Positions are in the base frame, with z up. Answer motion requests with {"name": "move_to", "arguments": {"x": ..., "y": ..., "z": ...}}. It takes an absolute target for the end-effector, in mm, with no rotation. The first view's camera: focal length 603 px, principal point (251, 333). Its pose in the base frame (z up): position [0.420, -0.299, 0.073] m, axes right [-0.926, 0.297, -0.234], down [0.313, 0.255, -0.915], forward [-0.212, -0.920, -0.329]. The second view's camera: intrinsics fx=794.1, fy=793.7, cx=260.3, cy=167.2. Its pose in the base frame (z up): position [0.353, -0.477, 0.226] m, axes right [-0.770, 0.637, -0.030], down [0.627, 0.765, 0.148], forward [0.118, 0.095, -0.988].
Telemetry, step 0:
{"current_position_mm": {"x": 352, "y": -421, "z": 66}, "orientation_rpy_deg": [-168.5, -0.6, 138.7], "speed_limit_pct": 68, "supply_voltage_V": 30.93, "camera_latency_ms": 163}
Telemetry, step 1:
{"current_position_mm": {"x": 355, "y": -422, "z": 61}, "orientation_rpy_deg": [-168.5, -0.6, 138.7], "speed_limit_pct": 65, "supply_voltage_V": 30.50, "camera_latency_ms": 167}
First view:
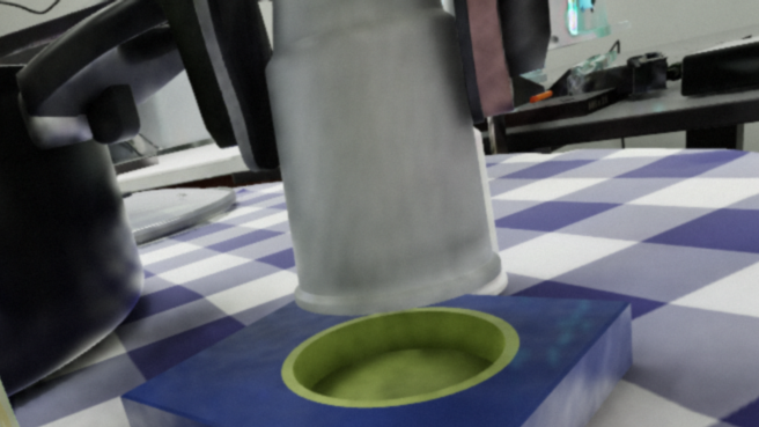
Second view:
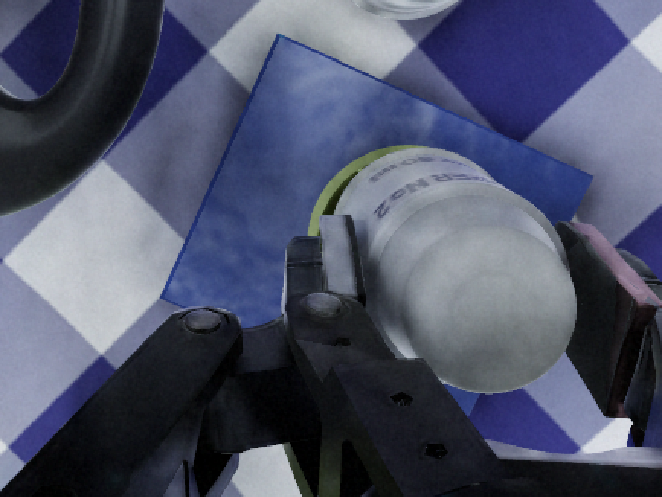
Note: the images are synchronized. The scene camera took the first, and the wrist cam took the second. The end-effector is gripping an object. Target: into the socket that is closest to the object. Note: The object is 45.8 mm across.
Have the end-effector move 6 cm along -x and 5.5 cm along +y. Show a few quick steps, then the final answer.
Now at {"x": 355, "y": -422, "z": 61}
Move by {"x": -60, "y": 55, "z": 0}
x: 355 - 60 = 295
y: -422 + 55 = -367
z: 61 + 0 = 61
Answer: {"name": "move_to", "arguments": {"x": 295, "y": -367, "z": 61}}
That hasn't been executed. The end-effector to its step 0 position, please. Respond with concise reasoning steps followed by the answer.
Now at {"x": 355, "y": -422, "z": 61}
Move by {"x": -3, "y": 1, "z": 5}
x: 355 - 3 = 352
y: -422 + 1 = -421
z: 61 + 5 = 66
Answer: {"name": "move_to", "arguments": {"x": 352, "y": -421, "z": 66}}
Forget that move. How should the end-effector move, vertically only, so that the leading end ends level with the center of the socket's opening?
{"name": "move_to", "arguments": {"x": 355, "y": -422, "z": 46}}
